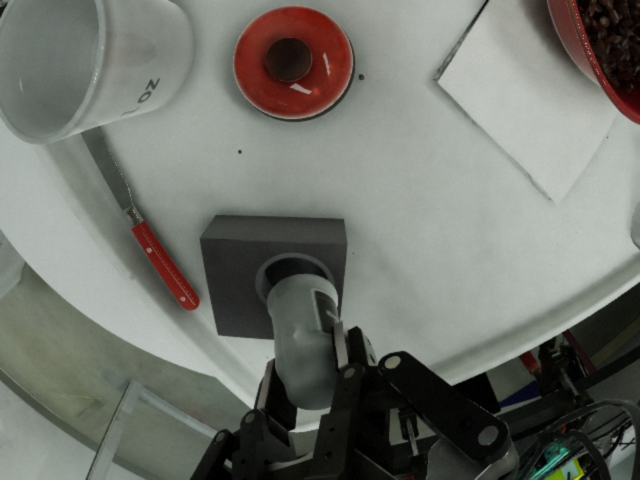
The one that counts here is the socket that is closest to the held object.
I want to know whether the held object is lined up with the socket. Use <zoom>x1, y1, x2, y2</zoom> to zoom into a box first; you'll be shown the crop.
<zoom>210, 250, 410, 450</zoom>
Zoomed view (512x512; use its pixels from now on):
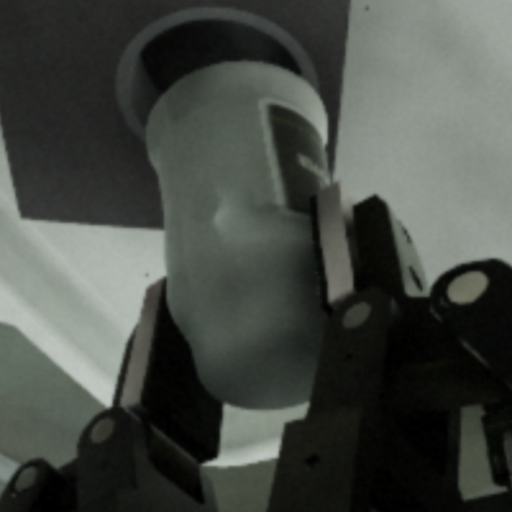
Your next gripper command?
Swing the held object's tail end 9° left, pivoting on its leading end. Shift the held object 6 mm left and 2 mm to the near side. Then push it straight in.
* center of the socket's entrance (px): (216, 95)
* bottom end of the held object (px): (236, 131)
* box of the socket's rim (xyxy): [128, 18, 306, 162]
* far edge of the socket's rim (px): (210, 161)
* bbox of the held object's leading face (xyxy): [146, 58, 325, 194]
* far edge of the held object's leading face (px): (229, 194)
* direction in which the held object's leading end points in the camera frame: [-0.14, -0.50, 0.85]
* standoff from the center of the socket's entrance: 11 mm
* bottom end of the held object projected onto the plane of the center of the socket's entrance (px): (239, 103)
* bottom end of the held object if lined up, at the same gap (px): (213, 123)
